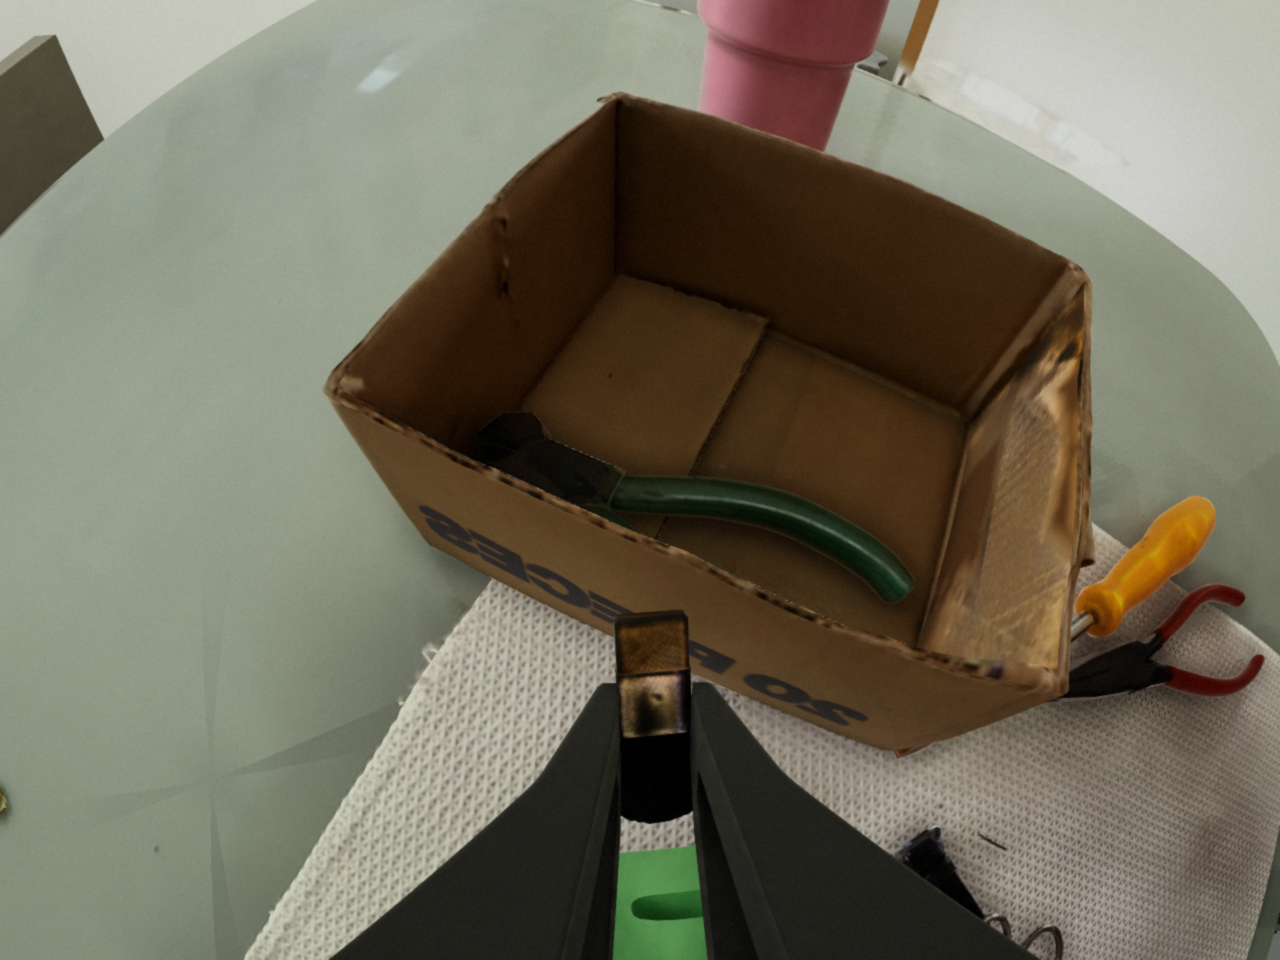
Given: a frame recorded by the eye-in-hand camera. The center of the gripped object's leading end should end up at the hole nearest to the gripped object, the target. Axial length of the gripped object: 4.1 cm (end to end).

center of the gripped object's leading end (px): x=659, y=817
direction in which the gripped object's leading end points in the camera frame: [0.04, 0.99, 0.14]
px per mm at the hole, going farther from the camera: 3.2
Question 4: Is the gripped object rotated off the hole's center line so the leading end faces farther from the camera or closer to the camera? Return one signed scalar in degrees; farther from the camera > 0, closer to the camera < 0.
+0.4
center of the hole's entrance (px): x=686, y=904
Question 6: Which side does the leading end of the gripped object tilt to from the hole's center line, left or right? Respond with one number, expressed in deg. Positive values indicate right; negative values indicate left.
+1.4
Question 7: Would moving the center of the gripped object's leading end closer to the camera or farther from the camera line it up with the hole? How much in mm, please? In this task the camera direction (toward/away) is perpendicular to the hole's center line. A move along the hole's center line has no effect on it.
farther, 1.9 mm
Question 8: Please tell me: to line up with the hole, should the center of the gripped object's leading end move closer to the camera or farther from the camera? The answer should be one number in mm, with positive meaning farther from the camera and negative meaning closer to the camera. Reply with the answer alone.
+1.9
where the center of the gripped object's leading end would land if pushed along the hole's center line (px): x=659, y=911
